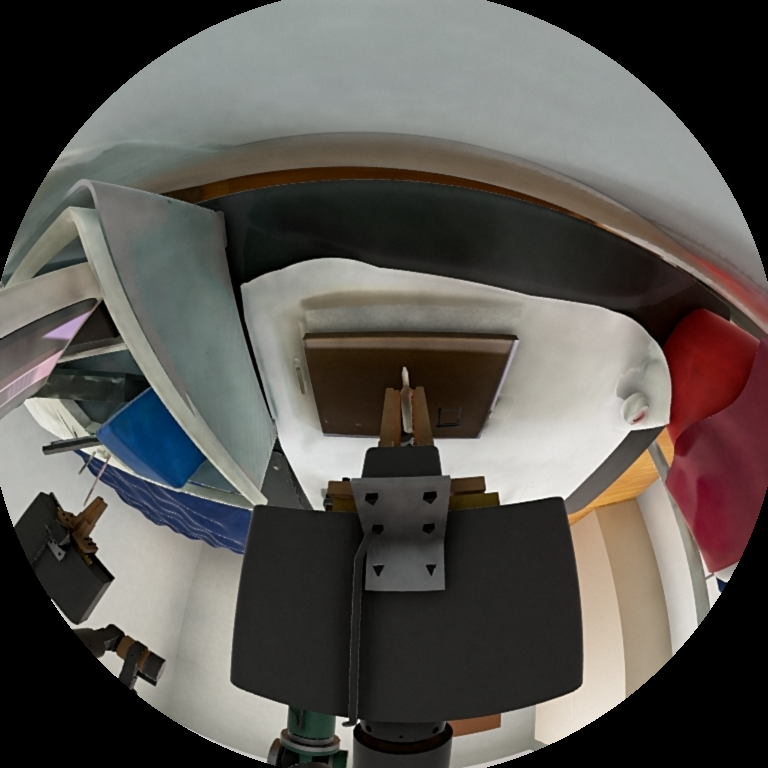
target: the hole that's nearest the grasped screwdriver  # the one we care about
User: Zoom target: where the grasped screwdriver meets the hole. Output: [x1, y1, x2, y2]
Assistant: [360, 370, 460, 470]
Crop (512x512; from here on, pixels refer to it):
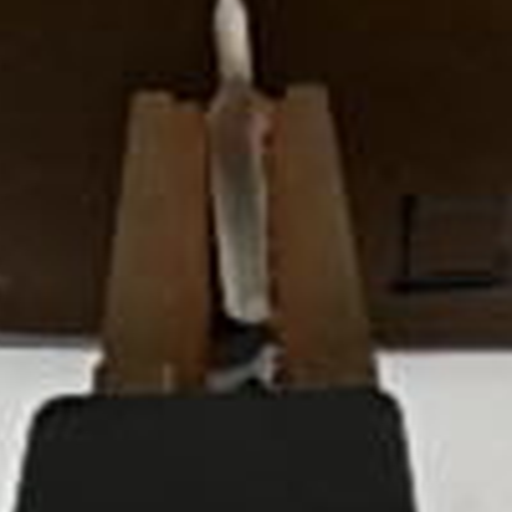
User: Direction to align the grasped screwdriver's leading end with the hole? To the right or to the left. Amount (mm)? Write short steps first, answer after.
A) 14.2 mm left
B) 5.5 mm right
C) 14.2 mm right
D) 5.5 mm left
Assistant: Leading end at (256, 308), hole at (216, 327)
Gap along the axis ≈ 11.2 mm
Pushed straight in, it lands at (259, 359)
Its miss has a component of 40.0 px to the right
Scale that way ≈ 7.21 px/mm
Offset = 40.0 / 7.21 = 5.5 mm
=> D
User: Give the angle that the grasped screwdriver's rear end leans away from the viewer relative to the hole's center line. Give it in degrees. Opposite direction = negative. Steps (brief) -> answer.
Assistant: Leading end at (256, 308)
50 mm back along its center line: (232, 38)
If it were straight, that would be at (236, 11)
The difference has a component of 25.6 px toward the viewer
At about 6.02 px/mm, that's 25.6 / 6.02 = 4.3 mm
Its rear end leans asin(4.3 / 50) = 5° that way, so its leading end points away from the viewer
=> -5
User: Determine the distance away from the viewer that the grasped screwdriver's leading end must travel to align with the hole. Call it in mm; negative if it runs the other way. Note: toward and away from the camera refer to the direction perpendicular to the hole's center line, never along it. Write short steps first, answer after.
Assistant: Leading end at (256, 308), hole at (216, 327)
Gap along the axis ≈ 11.2 mm
Pushed straight in, it lands at (259, 359)
Its miss has a component of 35.3 px toward the viewer
Scale that way ≈ 5.68 px/mm
Offset = 35.3 / 5.68 = 6.2 mm
=> 6.2
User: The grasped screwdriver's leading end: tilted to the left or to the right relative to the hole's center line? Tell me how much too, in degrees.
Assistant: 1° right
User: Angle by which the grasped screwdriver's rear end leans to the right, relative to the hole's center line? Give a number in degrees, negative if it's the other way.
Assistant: -1
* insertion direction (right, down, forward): [0.11, 0.75, 0.65]
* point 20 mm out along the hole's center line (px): (207, 232)
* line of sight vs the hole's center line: 38°
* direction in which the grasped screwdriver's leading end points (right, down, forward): [0.12, 0.69, 0.71]
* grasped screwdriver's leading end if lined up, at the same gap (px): (211, 276)
